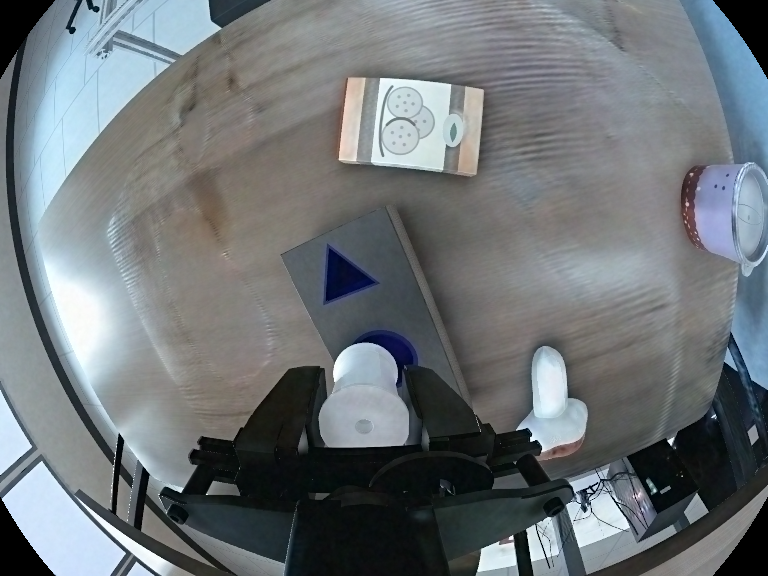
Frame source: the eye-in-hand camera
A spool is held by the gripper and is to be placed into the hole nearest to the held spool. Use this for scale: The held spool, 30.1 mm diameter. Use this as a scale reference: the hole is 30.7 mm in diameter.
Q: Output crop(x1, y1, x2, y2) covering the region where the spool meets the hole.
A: crop(250, 280, 450, 480)
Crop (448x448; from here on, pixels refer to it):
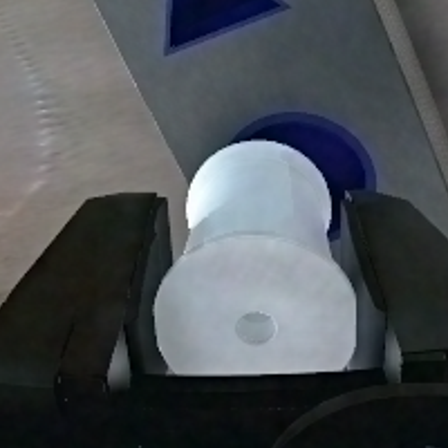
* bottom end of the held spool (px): [259, 208]
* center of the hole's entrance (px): [297, 182]
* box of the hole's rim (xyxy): [230, 122, 365, 238]
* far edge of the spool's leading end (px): [243, 269]
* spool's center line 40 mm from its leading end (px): [256, 299]
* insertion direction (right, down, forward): [0.13, -0.29, 0.95]
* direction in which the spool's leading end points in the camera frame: [-0.05, -0.09, 0.99]
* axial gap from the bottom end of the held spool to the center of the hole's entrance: 11.9 mm
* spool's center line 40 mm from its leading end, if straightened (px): [214, 337]
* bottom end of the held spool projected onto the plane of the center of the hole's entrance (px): [268, 179]
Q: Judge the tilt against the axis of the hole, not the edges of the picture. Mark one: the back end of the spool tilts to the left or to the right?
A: right
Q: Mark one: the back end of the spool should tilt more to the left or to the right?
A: left
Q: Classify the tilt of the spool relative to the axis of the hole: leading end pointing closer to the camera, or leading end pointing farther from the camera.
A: farther
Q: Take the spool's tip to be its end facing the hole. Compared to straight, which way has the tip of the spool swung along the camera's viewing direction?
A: Away from the camera
